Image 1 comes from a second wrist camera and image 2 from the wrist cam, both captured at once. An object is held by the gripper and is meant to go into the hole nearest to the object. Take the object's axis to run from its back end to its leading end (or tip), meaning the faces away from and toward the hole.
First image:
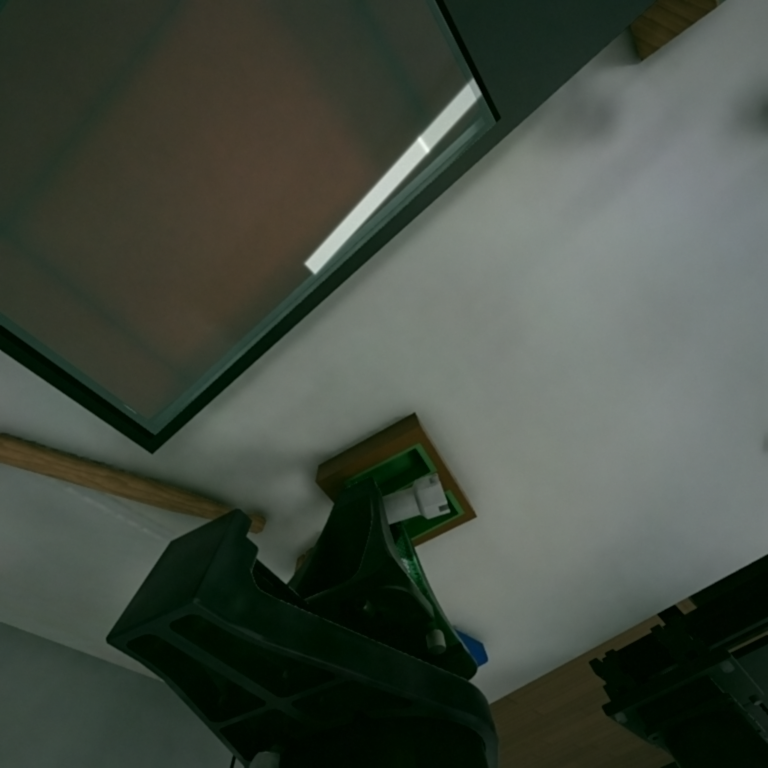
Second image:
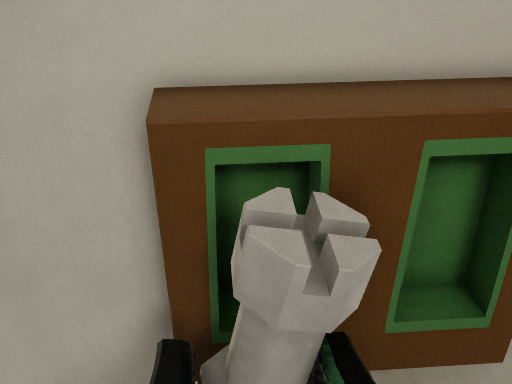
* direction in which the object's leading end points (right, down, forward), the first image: [-0.09, -0.39, 0.92]
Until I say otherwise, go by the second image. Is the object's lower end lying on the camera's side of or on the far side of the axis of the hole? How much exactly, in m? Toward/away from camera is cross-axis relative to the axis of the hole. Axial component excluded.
0.005 m to the camera's side
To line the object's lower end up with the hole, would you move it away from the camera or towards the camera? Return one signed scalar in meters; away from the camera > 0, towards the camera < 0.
0.005
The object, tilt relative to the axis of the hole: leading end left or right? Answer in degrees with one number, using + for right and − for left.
-1
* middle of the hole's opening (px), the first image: [391, 476]
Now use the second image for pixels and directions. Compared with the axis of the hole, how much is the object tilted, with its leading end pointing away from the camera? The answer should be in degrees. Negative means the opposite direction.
0
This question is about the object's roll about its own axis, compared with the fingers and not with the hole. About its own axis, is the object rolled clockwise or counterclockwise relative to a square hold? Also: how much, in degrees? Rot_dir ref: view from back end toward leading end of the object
10° clockwise
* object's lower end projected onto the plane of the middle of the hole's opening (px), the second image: [264, 238]
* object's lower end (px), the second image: [271, 286]
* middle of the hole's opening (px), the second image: [267, 255]
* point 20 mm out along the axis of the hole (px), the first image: [394, 500]
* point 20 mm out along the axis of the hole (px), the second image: [276, 323]
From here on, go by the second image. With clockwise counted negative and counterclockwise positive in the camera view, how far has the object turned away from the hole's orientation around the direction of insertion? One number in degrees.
-12°
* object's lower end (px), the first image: [400, 489]
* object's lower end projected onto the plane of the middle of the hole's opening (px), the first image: [397, 472]
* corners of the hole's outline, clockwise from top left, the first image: [349, 481], [414, 446], [431, 472], [369, 505]
